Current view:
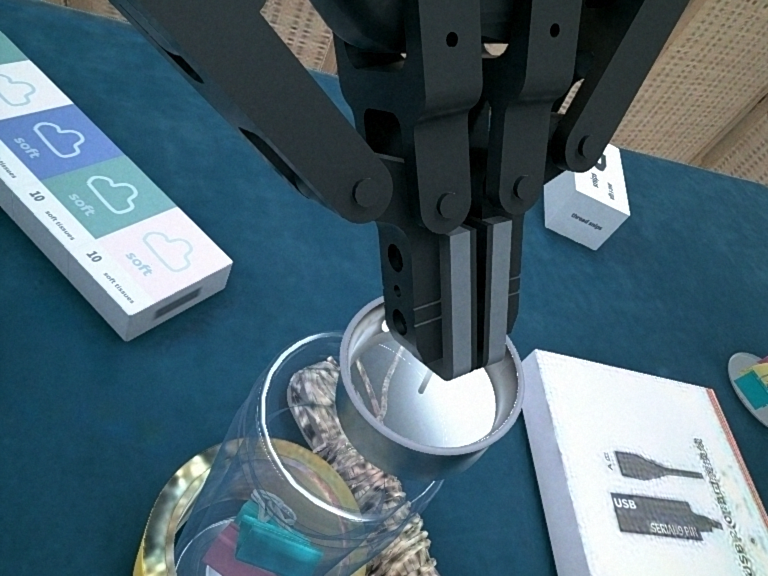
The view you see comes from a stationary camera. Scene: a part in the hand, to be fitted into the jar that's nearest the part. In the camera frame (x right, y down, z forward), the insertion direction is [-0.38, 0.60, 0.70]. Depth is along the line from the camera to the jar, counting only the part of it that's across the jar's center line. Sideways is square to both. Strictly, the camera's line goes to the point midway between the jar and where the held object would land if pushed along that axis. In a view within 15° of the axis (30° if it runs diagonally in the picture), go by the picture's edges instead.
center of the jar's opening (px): [360, 416]
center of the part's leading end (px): [415, 402]
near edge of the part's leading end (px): [369, 462]
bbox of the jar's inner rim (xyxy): [269, 337, 442, 510]
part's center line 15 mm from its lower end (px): [428, 376]
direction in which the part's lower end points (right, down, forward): [-0.19, 0.63, 0.76]
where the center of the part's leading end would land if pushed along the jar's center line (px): [404, 414]
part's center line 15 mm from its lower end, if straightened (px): [438, 377]
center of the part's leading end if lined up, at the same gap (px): [369, 403]

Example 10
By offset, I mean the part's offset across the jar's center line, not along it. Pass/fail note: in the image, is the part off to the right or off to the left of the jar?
Off to the right

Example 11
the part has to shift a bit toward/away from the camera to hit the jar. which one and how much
toward, 11 mm

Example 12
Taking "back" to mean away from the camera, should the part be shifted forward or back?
forward

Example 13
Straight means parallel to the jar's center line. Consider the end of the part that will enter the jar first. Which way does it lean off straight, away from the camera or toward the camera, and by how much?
Away from the camera, 7.5°

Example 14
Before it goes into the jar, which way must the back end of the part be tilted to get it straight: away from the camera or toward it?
The back end must be tilted 7.5° away from the camera.

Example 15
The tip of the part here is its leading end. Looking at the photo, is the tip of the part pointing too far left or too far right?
It's pointing too far right.

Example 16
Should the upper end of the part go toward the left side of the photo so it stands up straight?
No
